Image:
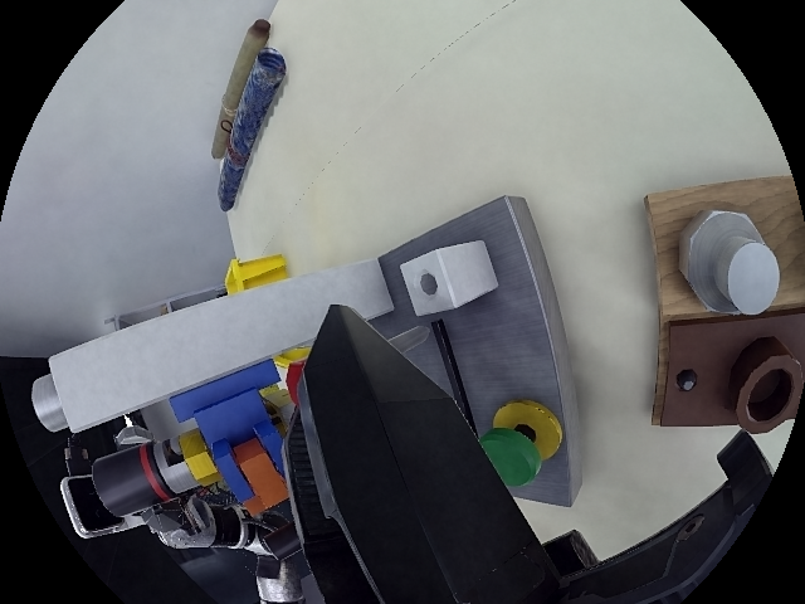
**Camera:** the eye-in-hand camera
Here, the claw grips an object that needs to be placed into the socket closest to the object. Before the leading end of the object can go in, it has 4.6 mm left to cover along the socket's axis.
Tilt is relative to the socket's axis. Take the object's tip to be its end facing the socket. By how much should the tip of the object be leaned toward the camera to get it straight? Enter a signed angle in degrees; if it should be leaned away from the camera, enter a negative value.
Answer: 14°

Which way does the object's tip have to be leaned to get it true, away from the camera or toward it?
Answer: Toward

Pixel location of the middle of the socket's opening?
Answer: (425, 285)

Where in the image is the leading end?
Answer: (427, 330)

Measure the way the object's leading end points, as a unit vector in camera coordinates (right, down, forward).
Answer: [0.56, -0.17, 0.81]

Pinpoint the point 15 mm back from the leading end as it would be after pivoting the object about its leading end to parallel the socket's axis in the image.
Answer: (401, 343)

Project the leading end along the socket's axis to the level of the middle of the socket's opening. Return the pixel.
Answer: (434, 326)
